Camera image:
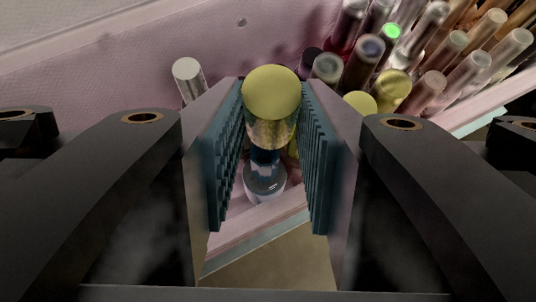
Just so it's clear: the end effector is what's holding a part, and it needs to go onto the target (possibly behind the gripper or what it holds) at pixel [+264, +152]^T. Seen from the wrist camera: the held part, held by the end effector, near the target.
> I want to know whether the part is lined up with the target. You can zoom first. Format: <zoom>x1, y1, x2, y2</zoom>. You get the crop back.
<zoom>220, 70, 350, 200</zoom>
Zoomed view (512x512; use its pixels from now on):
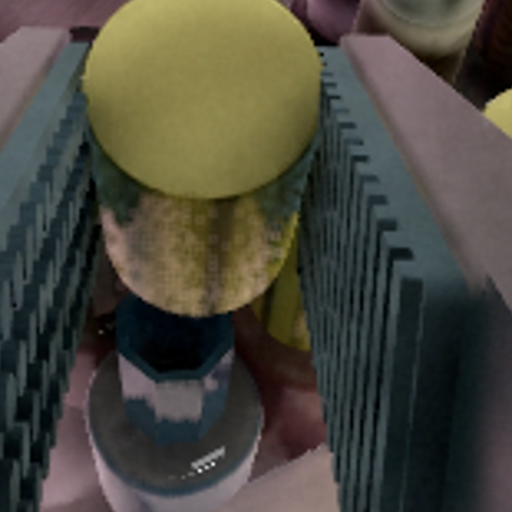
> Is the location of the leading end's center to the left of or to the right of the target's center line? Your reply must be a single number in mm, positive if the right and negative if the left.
2
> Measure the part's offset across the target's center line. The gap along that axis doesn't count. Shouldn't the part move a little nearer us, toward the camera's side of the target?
Yes
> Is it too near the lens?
No
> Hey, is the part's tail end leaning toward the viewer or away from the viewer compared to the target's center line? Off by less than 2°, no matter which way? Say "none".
toward
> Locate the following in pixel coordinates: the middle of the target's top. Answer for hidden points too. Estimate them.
(174, 325)
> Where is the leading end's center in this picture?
(197, 226)
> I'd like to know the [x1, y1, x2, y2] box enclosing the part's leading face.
[104, 140, 290, 316]
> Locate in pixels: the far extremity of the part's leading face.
(199, 140)
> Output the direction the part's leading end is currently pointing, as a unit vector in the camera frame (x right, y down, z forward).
[-0.01, 0.26, 0.96]
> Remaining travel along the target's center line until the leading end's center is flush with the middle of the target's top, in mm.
24 mm
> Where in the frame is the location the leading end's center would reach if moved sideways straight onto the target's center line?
(174, 249)
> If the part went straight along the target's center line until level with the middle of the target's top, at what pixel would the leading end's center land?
(193, 306)
